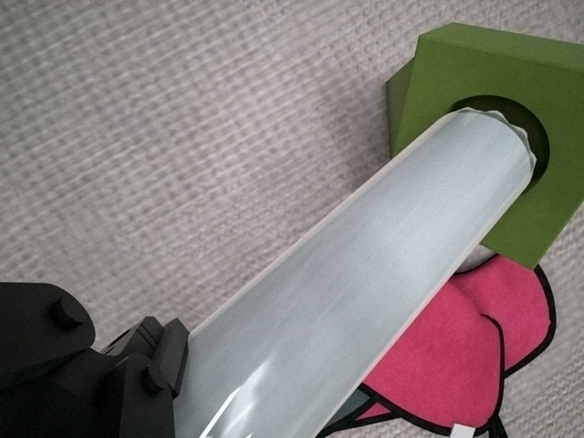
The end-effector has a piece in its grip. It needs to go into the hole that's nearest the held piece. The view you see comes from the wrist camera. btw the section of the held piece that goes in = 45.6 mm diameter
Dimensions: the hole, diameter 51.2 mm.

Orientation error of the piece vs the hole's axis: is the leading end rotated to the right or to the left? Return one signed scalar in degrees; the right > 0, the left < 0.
3

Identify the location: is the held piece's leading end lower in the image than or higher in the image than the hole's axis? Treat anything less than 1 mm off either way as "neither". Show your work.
Leading end at (478, 154), hole at (481, 152)
Gap along the axis ≈ 7.4 mm
Pushed straight in, it lands at (485, 148)
Its miss has a component of 5.6 px toward the top of the picture
Scale that way ≈ 2.11 px/mm
Offset = 5.6 / 2.11 = 2.7 mm
So: higher

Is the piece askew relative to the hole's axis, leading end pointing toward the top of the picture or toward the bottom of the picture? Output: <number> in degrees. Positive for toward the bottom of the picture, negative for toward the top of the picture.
-11

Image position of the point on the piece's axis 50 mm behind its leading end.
(410, 222)

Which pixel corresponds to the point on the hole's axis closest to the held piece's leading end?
(474, 158)

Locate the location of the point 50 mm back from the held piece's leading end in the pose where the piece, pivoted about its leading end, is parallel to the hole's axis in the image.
(421, 207)
